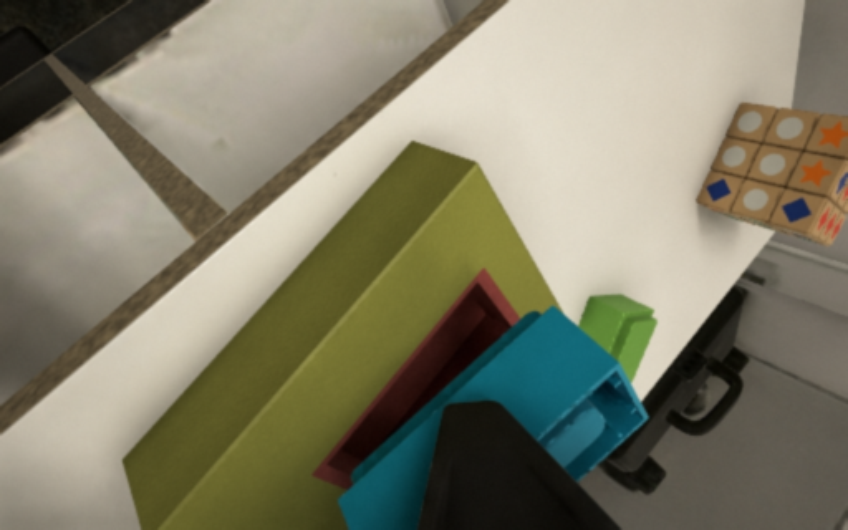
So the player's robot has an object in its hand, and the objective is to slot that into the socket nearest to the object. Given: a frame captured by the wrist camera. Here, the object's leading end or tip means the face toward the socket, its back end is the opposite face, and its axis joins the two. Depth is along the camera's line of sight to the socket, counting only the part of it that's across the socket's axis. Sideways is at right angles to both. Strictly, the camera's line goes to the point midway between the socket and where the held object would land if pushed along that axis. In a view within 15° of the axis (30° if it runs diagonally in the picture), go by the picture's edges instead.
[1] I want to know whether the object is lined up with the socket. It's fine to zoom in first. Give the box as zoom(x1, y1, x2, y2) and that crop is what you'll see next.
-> zoom(90, 10, 610, 530)
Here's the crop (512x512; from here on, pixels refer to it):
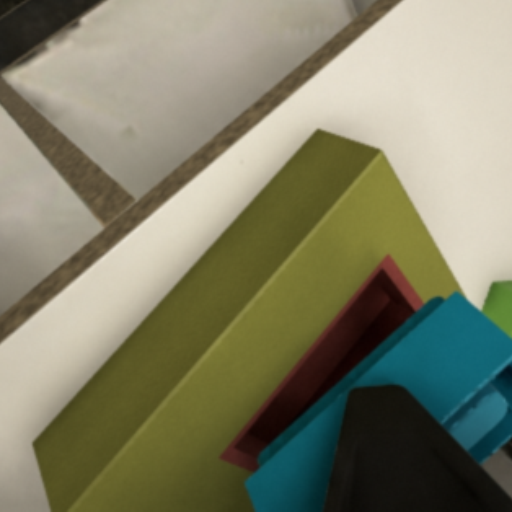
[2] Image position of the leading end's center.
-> (369, 394)
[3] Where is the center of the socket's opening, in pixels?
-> (337, 375)
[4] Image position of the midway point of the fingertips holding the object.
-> (405, 420)
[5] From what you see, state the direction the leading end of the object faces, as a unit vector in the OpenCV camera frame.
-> [-0.46, -0.51, 0.73]
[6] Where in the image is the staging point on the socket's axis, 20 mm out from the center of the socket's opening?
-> (382, 415)
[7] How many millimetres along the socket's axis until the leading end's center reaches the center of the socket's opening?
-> 23 mm
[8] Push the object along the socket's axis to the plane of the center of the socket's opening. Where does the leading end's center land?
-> (315, 348)
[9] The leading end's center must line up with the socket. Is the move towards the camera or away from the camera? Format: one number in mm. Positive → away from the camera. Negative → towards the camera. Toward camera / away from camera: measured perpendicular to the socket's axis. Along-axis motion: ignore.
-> 16
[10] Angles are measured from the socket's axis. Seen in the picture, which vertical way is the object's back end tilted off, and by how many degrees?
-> Down, 12°
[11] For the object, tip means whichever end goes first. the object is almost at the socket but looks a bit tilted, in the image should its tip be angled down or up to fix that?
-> its tip should be angled down.
